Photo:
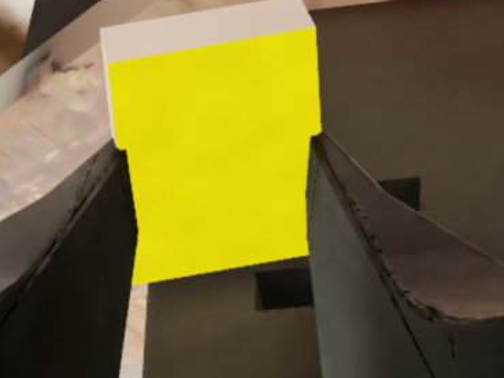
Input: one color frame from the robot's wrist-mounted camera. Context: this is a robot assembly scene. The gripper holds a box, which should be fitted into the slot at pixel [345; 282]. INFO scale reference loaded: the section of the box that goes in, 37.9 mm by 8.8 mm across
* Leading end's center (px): (226, 250)
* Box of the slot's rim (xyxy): [254, 254, 442, 311]
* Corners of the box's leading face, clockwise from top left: (124, 249), (313, 218), (327, 251), (131, 285)
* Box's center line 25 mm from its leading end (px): (229, 154)
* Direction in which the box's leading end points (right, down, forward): [-0.05, 0.74, 0.67]
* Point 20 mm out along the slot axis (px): (340, 229)
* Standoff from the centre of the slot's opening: 21 mm
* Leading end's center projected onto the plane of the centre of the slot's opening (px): (242, 305)
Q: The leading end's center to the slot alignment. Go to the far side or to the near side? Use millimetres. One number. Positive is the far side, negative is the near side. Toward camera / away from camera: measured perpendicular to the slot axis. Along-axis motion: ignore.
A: 1
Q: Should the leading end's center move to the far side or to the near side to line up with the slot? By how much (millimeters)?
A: Far side, 1 mm
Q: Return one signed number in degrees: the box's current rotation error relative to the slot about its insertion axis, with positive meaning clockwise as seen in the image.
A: -13
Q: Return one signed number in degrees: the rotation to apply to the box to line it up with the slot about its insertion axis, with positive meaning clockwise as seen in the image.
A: 13
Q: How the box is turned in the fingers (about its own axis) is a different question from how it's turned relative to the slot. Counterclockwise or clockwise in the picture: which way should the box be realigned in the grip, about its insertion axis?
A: clockwise
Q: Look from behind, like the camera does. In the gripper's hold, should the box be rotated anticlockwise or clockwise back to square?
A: It should be rotated clockwise by 14 degrees.
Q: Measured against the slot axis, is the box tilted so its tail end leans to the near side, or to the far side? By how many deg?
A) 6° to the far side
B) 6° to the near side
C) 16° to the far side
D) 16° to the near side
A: A
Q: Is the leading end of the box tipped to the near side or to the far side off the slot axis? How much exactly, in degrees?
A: Near side, 6°
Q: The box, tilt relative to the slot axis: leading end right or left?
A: Left
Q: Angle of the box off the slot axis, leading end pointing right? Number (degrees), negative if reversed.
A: -11
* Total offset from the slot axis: 22 mm
